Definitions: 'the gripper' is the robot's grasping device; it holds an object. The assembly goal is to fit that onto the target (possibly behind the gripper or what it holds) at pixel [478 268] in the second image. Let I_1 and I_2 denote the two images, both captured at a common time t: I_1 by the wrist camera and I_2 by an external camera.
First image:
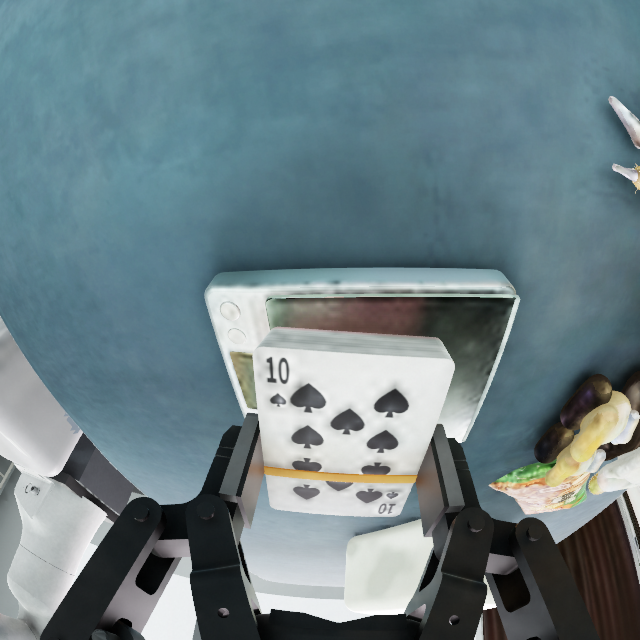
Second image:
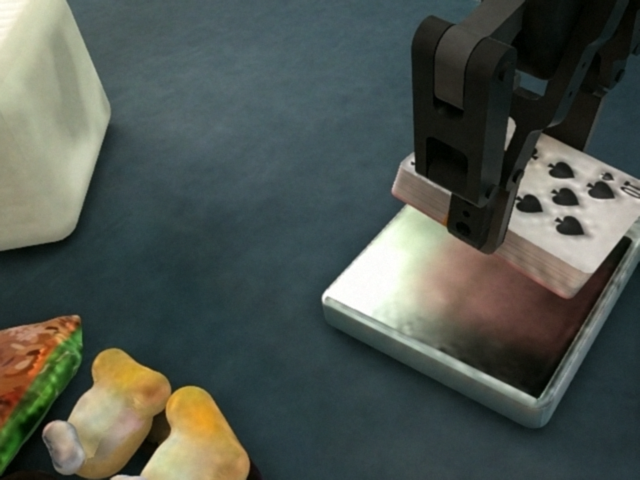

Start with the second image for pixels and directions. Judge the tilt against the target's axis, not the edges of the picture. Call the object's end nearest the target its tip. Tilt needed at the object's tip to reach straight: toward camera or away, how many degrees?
Toward, 4°
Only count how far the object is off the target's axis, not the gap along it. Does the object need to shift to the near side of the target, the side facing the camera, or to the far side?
near
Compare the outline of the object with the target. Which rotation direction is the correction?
Counterclockwise
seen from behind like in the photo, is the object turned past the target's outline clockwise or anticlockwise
clockwise
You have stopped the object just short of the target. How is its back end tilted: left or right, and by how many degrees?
Right, 8°
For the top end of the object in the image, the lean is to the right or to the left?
right
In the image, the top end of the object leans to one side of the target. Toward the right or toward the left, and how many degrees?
Toward the right, 8°
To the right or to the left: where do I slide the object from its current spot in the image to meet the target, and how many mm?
To the left, 11.8 mm
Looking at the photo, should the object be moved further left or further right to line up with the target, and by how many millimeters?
Further left, 11.8 mm
